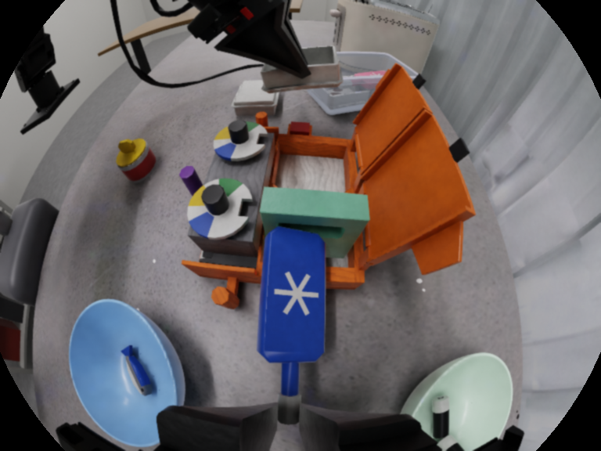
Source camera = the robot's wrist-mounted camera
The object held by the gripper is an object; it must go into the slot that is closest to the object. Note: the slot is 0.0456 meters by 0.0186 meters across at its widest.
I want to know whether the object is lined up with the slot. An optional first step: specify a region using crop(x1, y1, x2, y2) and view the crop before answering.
crop(150, 191, 410, 451)
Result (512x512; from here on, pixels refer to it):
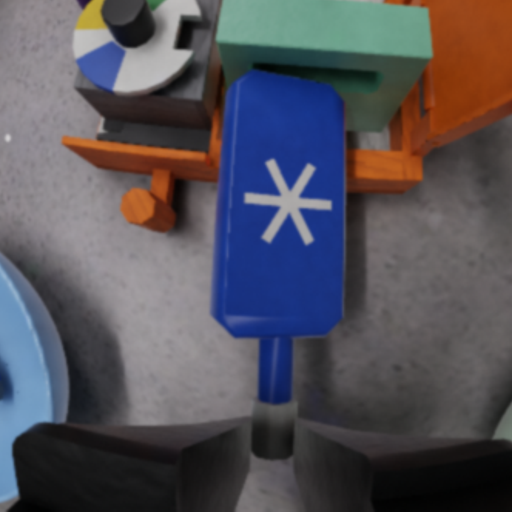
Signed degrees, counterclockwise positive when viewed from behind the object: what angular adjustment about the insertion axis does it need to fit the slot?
+20
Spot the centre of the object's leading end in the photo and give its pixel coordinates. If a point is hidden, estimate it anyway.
(287, 81)
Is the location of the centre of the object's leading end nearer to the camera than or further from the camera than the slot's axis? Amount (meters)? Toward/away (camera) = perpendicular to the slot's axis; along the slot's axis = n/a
0.000 m
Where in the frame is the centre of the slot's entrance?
(315, 79)
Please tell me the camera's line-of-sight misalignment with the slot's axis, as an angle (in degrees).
65°
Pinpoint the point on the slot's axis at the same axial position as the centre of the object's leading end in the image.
(315, 82)
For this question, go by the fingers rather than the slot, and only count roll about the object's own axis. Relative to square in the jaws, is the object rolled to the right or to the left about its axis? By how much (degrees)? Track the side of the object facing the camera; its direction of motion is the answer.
right, 19°
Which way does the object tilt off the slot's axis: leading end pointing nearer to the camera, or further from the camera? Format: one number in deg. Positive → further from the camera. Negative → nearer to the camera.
-1
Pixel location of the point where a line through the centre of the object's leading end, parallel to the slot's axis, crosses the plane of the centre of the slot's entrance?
(287, 77)
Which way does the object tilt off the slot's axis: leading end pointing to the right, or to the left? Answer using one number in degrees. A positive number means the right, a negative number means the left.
-2
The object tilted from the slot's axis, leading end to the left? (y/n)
yes
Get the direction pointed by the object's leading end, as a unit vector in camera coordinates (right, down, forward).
[0.03, -0.91, 0.42]
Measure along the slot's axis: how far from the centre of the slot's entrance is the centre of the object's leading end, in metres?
0.001 m
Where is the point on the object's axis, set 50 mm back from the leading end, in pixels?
(281, 229)
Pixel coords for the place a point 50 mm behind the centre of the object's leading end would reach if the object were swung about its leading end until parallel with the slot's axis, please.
(276, 228)
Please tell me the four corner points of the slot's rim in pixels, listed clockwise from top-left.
(247, 61), (386, 72), (375, 94), (250, 85)
